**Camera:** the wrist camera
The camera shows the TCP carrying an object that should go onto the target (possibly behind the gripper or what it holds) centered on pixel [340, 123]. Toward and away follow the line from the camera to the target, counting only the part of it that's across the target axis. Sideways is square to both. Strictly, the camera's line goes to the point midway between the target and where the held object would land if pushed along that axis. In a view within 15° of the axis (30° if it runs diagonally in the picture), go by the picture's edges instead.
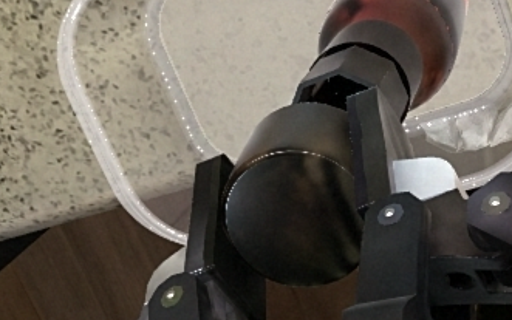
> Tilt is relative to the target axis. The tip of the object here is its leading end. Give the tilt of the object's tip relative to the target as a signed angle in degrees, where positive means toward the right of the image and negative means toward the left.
-7°
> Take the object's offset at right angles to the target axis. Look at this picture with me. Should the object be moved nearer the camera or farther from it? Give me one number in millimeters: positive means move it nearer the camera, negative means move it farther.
+5.9 mm
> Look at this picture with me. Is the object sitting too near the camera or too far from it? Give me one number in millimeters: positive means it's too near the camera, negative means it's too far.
-5.9 mm
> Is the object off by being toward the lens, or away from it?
Away from the lens, 5.9 mm.
